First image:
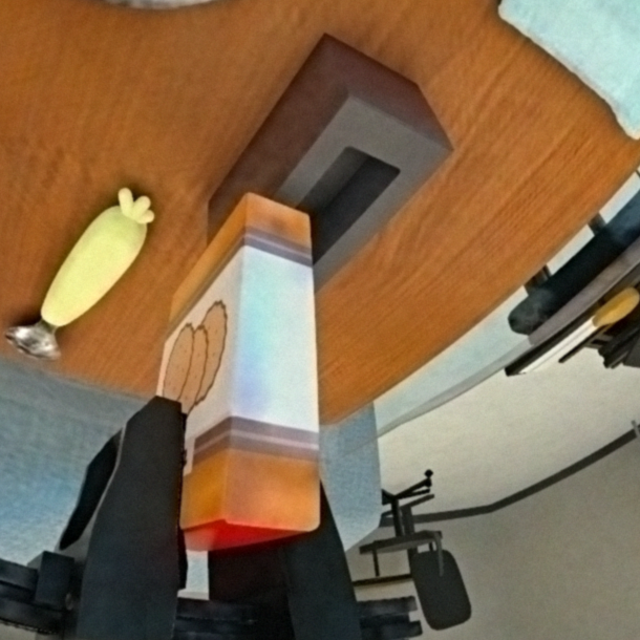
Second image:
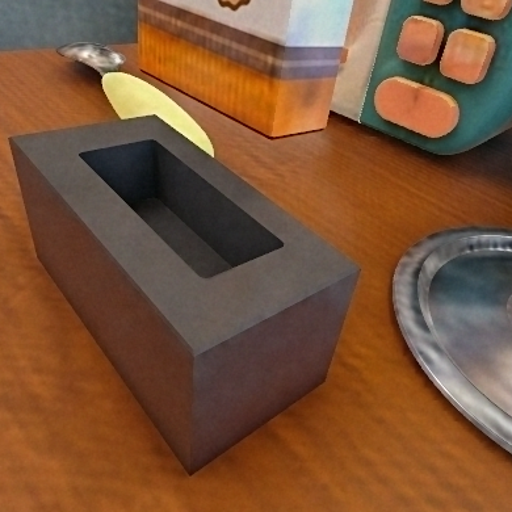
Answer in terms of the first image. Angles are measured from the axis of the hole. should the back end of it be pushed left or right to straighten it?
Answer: right
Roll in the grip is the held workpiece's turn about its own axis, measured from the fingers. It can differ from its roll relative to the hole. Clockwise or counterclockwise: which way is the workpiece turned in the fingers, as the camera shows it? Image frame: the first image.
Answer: counterclockwise
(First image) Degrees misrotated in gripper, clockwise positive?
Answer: -3°
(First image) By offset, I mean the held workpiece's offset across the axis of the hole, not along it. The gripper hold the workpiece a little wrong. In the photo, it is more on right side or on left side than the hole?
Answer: Left side
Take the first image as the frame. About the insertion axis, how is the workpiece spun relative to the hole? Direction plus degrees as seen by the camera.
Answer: CCW 3°
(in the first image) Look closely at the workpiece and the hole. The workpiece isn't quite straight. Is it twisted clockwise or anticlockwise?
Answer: anticlockwise
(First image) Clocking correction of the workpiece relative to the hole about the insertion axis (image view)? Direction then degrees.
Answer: CW 3 deg
